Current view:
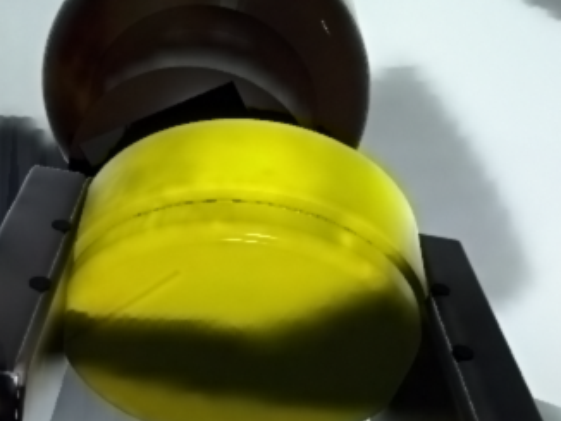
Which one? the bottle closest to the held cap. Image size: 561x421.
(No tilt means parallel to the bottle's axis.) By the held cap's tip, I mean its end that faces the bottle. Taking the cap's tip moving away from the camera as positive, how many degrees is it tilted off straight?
-14°
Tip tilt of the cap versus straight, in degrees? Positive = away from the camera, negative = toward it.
-14°
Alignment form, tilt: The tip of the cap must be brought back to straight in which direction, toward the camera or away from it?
The tip must be brought back 14° away from the camera.
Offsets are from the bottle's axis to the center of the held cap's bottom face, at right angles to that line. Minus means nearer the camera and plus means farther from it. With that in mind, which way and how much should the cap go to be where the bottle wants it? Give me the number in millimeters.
-2.4 mm
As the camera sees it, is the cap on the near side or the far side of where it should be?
the far side
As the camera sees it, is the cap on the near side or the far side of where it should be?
the far side
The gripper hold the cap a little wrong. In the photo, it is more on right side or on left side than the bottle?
Right side
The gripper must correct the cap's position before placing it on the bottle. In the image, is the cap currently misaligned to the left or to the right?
To the right
